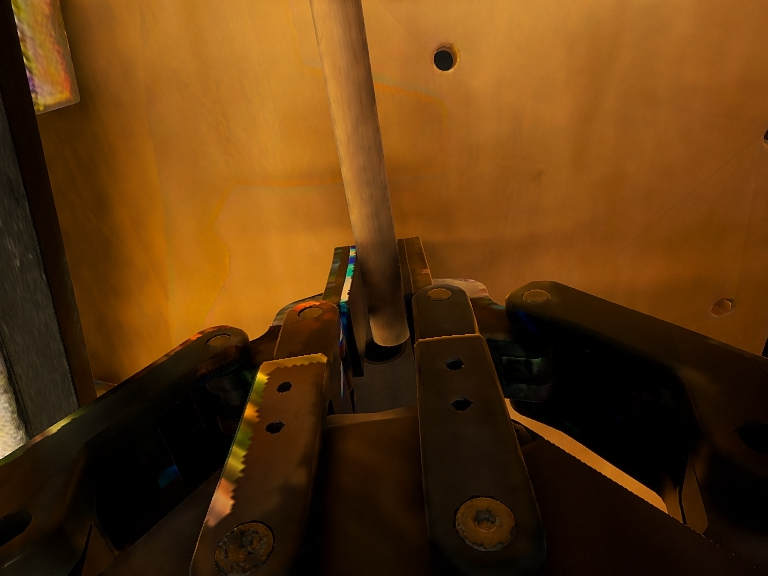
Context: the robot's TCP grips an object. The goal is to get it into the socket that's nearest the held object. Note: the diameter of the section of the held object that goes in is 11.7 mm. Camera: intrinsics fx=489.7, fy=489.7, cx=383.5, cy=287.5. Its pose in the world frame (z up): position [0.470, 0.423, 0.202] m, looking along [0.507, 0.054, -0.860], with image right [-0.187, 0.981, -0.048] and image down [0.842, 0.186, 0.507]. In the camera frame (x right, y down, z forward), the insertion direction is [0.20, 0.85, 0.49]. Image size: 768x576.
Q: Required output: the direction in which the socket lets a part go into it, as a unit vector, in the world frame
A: [0.92, 0.38, 0.00]

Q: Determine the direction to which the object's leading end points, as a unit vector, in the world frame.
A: [0.94, 0.33, 0.04]

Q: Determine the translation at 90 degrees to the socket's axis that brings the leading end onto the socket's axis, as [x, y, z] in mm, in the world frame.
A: [1.4, -3.3, 0.4]

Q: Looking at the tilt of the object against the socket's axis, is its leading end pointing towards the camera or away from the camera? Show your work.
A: If it were straight, the object would be seen about 55° from end-on
It's seen about 57° from end-on
Its back end leans 57 - 55 = 2° away from the camera, so its leading end points towards the camera
=> Towards

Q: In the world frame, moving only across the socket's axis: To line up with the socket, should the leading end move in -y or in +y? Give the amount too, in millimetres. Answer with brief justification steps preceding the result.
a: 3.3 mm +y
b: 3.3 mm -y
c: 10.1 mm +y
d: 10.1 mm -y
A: Move right ≈ -3.6 mm, along [-0.38, 0.91, -0.19]
Move away from the camera ≈ 0.3 mm, along [0.07, -0.17, -0.98]
y: -3.6 × 0.91 + 0.3 × -0.17 = -3.3 mm
=> b

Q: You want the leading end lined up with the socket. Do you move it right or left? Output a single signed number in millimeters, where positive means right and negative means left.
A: -3.6

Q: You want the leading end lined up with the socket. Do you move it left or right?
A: Left

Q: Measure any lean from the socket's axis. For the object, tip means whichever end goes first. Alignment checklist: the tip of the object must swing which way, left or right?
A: right
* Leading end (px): (391, 336)
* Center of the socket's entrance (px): (382, 348)
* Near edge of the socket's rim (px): (385, 360)
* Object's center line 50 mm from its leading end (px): (365, 179)
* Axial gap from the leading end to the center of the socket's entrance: 3.8 mm
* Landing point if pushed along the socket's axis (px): (394, 346)
